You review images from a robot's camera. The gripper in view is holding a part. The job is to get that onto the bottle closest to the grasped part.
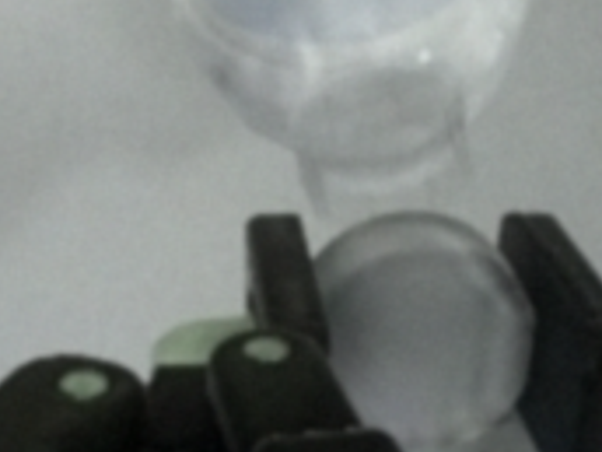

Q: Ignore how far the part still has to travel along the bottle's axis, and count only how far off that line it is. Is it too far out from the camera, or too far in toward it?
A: Too far out from the camera, 4.5 mm.

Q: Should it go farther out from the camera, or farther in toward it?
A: Farther in toward the camera, 4.5 mm.

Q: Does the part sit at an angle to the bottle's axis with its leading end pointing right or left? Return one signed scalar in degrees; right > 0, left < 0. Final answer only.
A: -6

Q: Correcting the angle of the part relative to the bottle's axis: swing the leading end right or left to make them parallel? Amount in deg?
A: 6° right

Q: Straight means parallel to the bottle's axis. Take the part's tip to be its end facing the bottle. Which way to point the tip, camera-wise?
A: Toward the camera.

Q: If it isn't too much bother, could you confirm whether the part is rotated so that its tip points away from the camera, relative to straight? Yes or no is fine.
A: Yes

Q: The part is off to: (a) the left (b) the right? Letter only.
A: a

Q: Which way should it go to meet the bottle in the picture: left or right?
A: Right
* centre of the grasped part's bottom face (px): [402, 311]
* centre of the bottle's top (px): [387, 177]
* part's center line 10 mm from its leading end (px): [416, 347]
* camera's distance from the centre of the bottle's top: 17.8 cm
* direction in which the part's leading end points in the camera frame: [-0.01, -0.42, 0.91]
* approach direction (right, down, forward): [-0.02, -0.77, 0.64]
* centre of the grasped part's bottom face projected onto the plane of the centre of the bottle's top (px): [383, 200]
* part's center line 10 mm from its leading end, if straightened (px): [412, 373]
